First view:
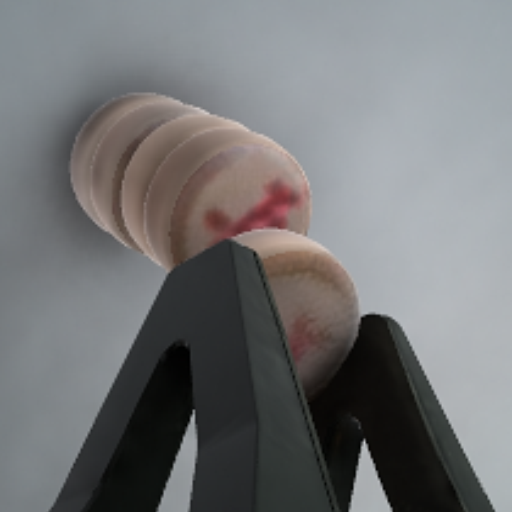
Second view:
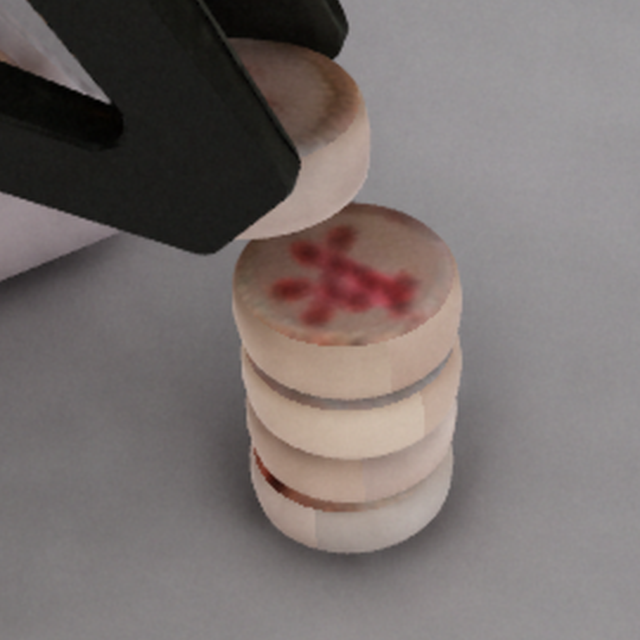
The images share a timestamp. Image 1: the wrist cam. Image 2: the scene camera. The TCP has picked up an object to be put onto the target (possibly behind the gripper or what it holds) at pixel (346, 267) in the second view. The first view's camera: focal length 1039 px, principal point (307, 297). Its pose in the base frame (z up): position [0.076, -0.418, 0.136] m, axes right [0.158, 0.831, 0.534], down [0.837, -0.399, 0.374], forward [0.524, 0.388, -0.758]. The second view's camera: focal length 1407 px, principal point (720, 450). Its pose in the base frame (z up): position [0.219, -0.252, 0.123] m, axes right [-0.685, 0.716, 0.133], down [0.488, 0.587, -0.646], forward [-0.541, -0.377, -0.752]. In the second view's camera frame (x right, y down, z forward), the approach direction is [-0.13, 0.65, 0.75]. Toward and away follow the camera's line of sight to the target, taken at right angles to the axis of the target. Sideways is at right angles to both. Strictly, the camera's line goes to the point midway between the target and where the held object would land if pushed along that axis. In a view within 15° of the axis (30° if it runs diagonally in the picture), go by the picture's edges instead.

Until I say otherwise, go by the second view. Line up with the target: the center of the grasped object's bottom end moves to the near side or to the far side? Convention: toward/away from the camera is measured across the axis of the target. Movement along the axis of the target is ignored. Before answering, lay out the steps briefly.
The second view: leading end at (249, 173), target at (346, 267)
The first view: leading end at (252, 310), target at (244, 224)
Let g be the gap along the axis, d the offset away from the second view's camera, and s the offset to the right in the second view
s ≈ -9.4 mm
In the second view it looks 10.8 mm out along the axis: 0.74 g + 0.67 d + 0.02 s = 10.8
In the first view it looks 7.8 mm out along the axis: 0.58 g - 0.76 d - 0.28 s = 7.8
Solving: g = 12.4 mm, d = 2.7 mm
Answer: Near side

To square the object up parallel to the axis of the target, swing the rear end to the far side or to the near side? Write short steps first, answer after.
If it were straight, the object would be seen about 51° from end-on
It's seen about 55° from end-on
Its rear end leans 55 - 51 = 4° to the far side, so its leading end points to the near side
Answer: Near side

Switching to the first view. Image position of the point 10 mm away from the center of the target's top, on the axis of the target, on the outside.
(278, 246)

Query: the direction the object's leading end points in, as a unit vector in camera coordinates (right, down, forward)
[-0.48, -0.37, 0.79]

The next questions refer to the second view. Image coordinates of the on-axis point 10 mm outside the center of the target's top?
(340, 201)

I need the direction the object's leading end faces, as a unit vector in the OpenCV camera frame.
[-0.11, 0.69, 0.72]

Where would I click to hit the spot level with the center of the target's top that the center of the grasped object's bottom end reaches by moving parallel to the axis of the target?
(261, 257)

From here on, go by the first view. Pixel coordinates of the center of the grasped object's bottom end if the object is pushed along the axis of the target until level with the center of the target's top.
(213, 279)
